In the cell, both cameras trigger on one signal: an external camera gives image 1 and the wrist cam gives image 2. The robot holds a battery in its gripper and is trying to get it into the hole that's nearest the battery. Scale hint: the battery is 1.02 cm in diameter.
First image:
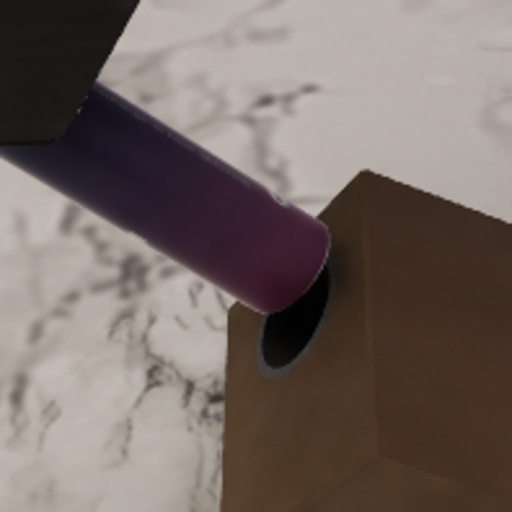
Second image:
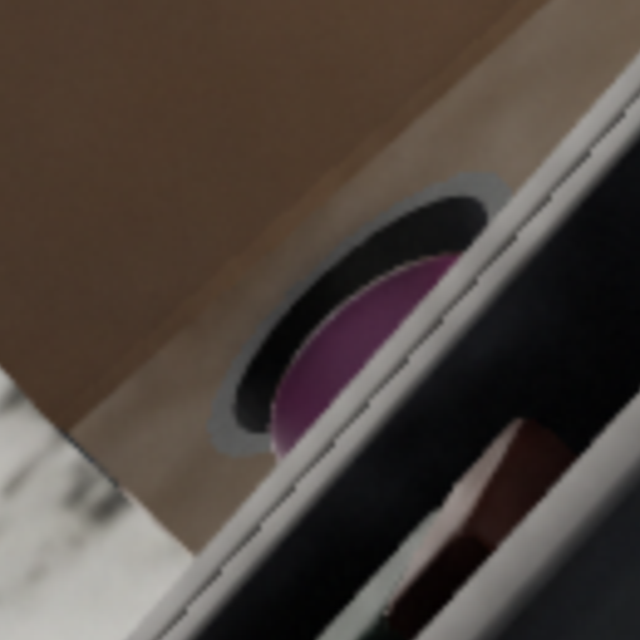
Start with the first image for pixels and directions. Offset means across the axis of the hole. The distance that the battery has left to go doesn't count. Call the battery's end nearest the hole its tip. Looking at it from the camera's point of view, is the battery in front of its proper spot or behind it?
front
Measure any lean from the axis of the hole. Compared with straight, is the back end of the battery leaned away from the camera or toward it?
Toward the camera
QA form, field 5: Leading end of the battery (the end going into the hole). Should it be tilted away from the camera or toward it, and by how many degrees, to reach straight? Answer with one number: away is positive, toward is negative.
-6°
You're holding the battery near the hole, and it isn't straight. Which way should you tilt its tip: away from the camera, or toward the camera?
toward
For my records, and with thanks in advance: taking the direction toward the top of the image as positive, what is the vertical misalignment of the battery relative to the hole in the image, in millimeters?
+3.9 mm
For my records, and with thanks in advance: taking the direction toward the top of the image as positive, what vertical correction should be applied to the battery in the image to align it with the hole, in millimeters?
-3.9 mm
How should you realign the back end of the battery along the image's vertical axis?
Tilt it down
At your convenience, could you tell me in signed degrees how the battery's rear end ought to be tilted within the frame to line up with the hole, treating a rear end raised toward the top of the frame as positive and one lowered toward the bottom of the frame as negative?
-10°
